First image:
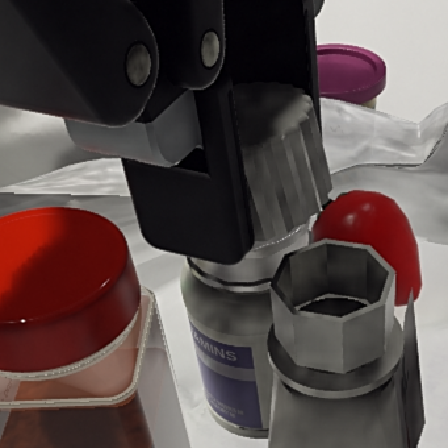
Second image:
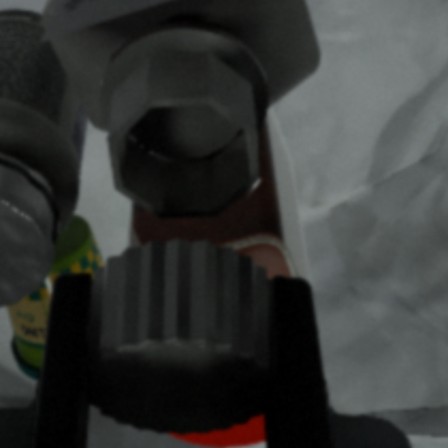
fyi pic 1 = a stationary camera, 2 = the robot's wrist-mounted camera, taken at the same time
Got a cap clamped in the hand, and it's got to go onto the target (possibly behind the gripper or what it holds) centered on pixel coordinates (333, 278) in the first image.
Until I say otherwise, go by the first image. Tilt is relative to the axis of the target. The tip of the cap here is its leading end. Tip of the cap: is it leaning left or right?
Right.

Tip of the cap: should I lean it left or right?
Left.

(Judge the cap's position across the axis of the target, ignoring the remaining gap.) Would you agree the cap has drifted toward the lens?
No

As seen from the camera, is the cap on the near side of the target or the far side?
far

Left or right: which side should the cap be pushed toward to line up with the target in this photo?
right

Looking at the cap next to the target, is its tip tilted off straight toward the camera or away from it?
Its tip is tilted off toward the camera.
